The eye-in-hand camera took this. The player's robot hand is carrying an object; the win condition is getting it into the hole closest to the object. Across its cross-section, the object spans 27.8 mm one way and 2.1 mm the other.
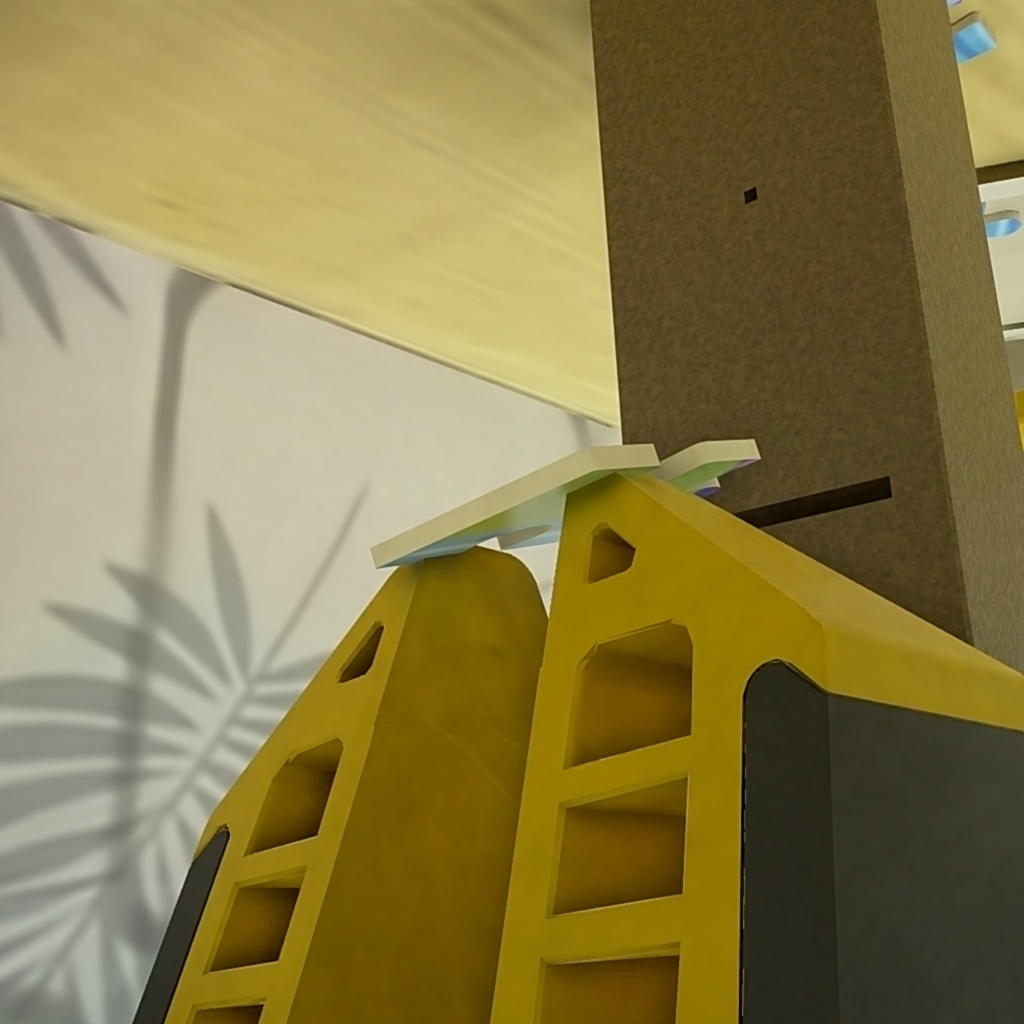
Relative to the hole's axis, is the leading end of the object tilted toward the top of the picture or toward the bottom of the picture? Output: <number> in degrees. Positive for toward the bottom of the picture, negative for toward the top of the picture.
-12
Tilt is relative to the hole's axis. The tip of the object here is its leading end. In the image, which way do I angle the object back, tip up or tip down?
Tip down
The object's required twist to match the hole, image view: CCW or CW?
CW
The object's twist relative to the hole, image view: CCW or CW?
CCW
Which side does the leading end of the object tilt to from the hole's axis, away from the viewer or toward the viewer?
away
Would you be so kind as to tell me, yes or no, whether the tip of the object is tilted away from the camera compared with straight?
Yes
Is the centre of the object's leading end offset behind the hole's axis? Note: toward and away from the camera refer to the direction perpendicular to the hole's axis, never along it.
no
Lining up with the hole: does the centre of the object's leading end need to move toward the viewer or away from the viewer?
away
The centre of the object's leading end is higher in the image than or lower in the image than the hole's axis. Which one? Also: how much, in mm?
lower, 1 mm
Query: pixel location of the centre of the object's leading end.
(699,489)
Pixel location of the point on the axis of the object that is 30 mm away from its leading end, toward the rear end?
(539,505)
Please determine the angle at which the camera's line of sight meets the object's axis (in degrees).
30°
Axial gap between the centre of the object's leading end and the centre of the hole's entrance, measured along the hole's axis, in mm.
22 mm
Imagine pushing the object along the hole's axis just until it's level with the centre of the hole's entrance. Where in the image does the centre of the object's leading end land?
(794,521)
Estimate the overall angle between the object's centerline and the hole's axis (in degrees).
14°
